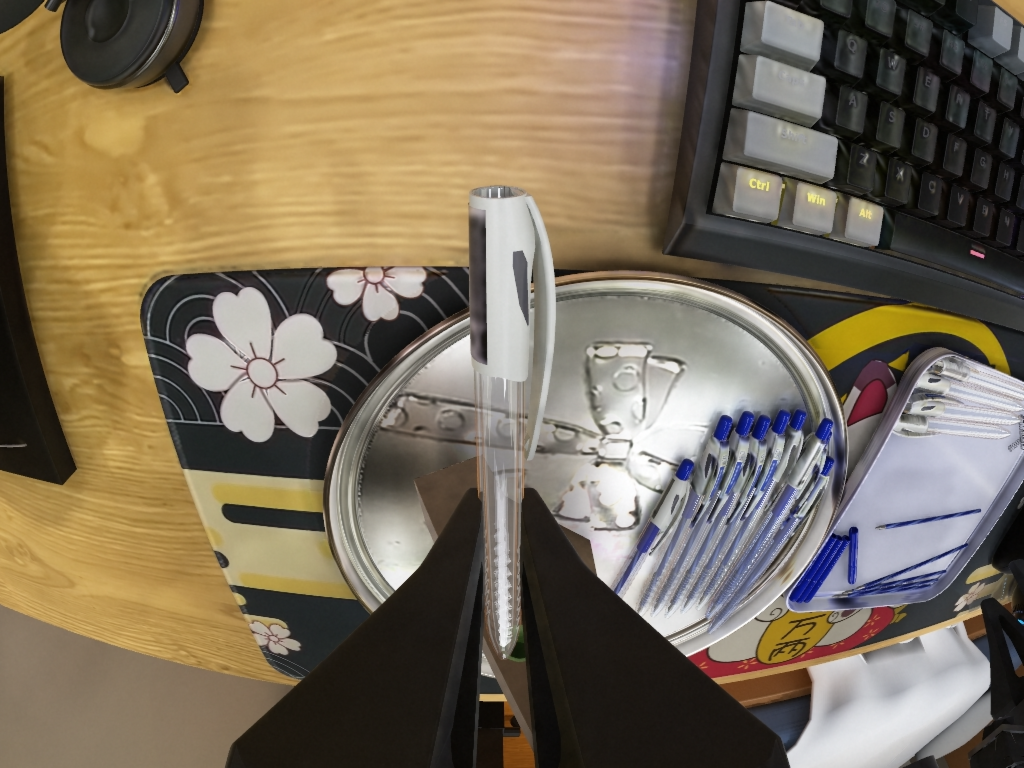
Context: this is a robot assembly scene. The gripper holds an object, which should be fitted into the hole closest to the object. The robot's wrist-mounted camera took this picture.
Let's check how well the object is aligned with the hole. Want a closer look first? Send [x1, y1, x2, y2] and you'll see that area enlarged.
[400, 560, 550, 710]
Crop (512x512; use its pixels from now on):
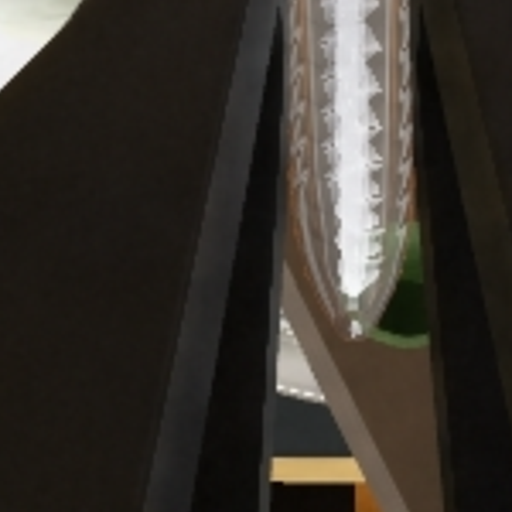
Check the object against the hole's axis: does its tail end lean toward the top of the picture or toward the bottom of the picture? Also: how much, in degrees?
up, 12 degrees
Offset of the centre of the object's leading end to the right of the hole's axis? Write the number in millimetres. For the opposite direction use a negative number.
-5
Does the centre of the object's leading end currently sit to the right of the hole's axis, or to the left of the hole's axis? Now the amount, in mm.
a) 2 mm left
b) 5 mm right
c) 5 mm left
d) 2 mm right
c
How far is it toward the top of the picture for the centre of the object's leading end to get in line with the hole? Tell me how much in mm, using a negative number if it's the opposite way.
5
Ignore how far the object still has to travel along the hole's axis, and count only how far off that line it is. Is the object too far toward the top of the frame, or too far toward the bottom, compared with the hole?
Too far toward the bottom
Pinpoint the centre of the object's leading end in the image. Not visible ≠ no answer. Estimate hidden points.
(354,324)
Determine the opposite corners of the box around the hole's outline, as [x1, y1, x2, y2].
[350, 231, 464, 336]
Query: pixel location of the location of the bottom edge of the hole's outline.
(408,337)
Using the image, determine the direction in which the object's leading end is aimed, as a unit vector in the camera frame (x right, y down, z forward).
[-0.01, 0.83, 0.56]
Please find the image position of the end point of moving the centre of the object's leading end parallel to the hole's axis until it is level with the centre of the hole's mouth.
(355,335)
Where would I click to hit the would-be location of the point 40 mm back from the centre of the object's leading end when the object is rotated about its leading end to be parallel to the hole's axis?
(345,181)
